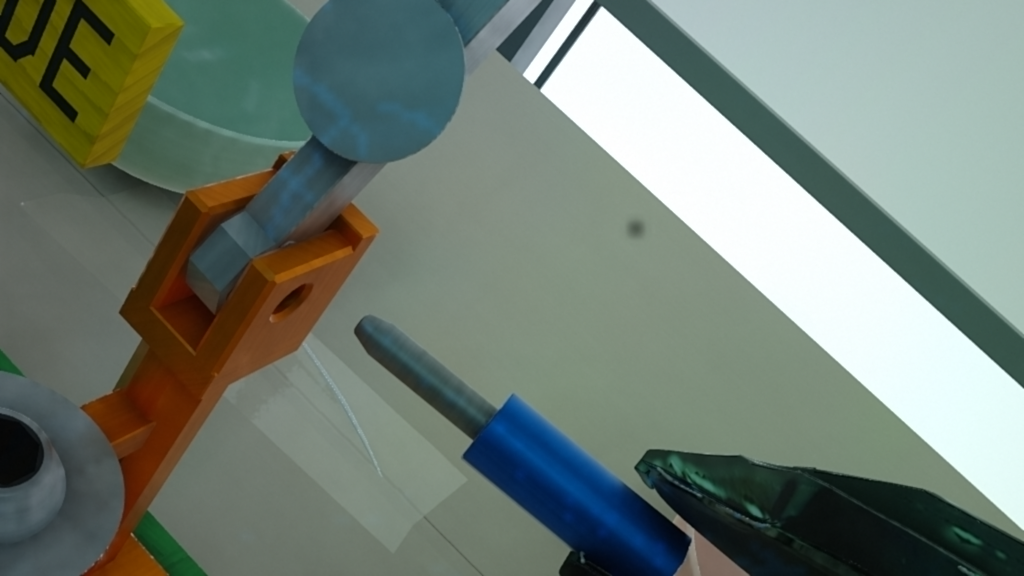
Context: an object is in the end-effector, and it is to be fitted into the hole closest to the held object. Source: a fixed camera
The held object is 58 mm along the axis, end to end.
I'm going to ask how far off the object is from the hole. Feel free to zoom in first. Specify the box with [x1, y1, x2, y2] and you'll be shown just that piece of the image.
[190, 160, 530, 500]
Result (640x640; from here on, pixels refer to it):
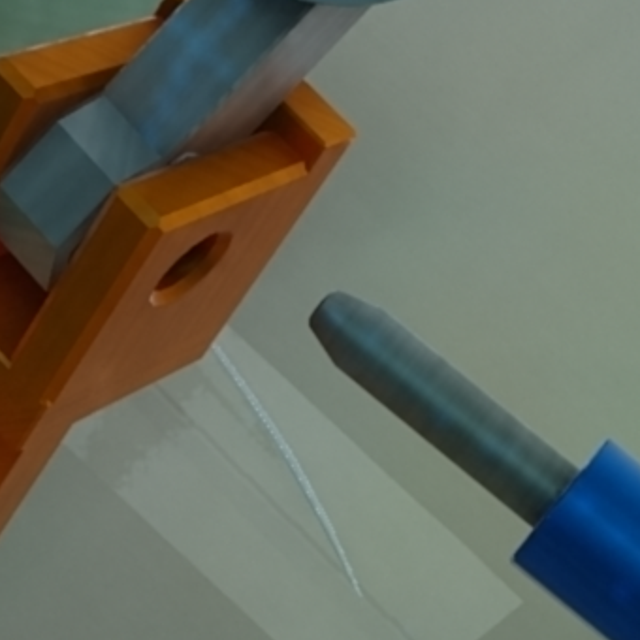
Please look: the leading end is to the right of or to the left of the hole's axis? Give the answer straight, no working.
Right
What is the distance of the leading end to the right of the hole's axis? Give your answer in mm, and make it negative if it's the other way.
5.1
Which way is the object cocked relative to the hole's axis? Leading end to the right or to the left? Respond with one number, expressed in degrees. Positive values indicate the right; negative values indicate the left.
-7
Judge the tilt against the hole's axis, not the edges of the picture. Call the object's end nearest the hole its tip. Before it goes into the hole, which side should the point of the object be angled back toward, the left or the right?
It should be angled back toward the right.
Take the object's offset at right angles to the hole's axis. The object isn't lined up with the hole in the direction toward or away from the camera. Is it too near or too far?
Too far
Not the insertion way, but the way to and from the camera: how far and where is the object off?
6.5 mm too far from the camera
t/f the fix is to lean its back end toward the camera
true
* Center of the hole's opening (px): (191, 266)
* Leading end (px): (320, 305)
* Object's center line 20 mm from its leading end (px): (514, 464)
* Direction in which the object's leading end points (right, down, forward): [-0.78, -0.63, 0.06]
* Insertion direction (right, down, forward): [-0.70, -0.70, 0.14]
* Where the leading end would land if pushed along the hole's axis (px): (255, 237)
